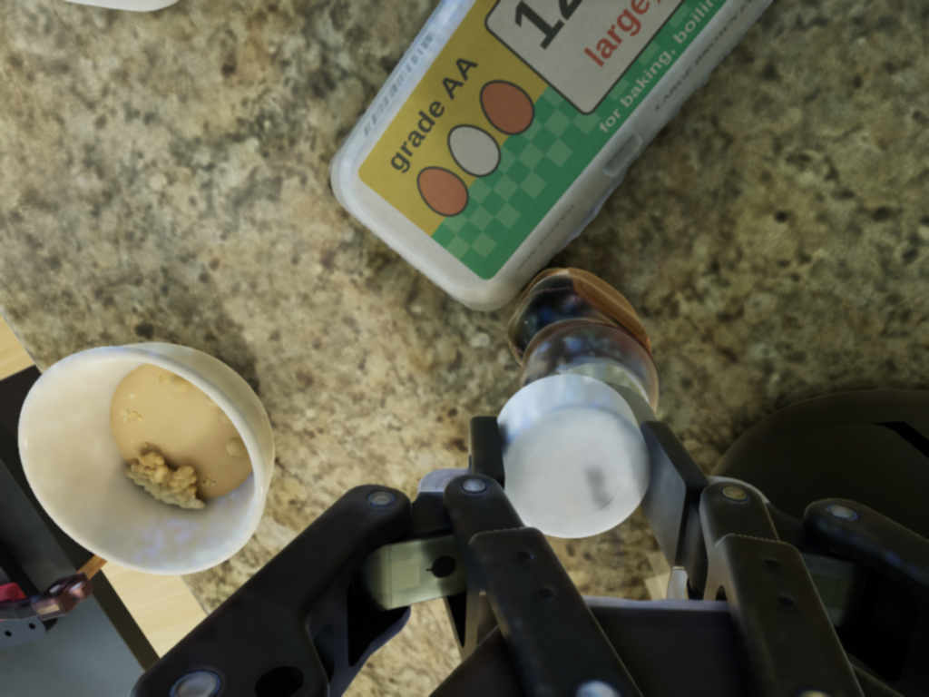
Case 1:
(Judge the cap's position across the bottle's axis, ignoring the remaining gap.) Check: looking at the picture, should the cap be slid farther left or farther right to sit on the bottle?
Farther right

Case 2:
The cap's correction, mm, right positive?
10.3 mm

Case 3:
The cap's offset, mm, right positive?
-10.3 mm

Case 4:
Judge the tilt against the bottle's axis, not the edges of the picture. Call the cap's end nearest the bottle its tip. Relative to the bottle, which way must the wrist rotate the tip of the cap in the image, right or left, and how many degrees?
Right, 4 degrees

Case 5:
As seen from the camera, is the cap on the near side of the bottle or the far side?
near

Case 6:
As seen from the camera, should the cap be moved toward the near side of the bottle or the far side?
far
